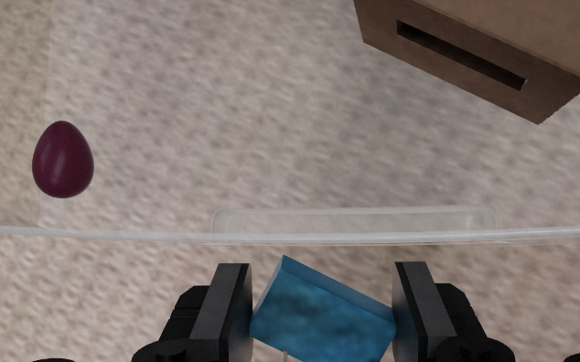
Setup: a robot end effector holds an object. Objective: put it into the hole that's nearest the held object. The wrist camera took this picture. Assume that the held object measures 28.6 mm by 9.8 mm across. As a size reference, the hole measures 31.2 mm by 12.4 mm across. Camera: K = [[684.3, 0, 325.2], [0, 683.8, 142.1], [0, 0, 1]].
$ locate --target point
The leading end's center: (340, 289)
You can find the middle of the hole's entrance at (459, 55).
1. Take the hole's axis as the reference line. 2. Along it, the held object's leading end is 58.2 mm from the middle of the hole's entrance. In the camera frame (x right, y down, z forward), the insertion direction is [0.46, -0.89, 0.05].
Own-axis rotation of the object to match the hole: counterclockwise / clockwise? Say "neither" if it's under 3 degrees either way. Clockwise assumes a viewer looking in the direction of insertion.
counterclockwise

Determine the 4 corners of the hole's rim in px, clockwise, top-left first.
(396, 18), (529, 79), (519, 91), (397, 34)

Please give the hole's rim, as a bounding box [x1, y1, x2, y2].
[396, 18, 529, 91]

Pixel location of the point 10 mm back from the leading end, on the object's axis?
(319, 327)

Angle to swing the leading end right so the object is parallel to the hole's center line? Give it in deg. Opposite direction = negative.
-2.0

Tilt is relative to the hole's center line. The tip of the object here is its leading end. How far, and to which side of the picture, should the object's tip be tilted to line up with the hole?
2.0° to the left

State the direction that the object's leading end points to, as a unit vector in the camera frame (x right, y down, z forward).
[0.46, -0.87, -0.16]

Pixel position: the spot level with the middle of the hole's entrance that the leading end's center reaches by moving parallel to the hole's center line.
(459, 55)

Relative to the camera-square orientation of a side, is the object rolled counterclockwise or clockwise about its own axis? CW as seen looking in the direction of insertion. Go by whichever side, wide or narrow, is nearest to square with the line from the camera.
clockwise

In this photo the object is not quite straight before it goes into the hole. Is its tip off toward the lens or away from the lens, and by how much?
Toward the lens, 12.1°

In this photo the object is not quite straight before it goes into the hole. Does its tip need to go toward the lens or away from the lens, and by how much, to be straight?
Away from the lens, 12.1°
